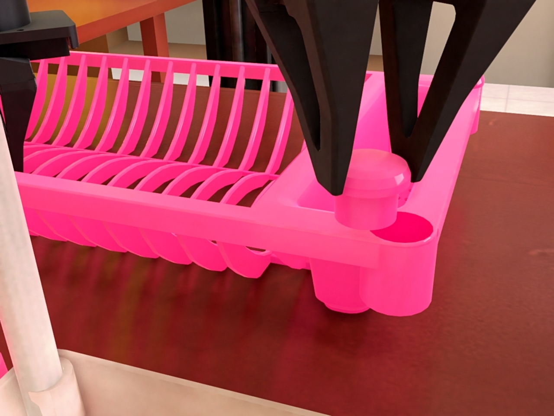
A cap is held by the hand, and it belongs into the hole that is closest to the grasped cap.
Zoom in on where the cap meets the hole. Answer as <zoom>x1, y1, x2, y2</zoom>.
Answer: <zoom>280, 110, 490, 320</zoom>
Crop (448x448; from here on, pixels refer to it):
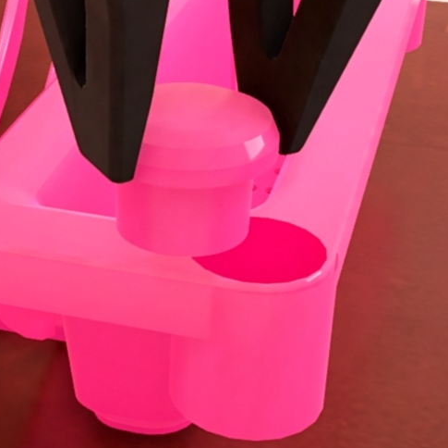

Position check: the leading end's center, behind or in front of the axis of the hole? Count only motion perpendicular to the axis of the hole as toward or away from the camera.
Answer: in front

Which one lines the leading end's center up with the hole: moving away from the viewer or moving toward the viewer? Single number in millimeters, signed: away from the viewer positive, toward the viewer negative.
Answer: 9.4

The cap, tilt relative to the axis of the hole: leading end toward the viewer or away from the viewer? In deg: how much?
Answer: 1° toward
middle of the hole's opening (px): (256, 249)
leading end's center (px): (181, 225)
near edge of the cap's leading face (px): (178, 256)
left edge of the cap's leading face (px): (116, 221)
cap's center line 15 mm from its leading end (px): (185, 143)
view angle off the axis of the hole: 61°
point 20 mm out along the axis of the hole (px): (263, 145)
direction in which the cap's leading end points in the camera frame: [0.02, 0.89, 0.45]
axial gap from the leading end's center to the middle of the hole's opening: 9.0 mm
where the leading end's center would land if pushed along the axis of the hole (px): (179, 271)
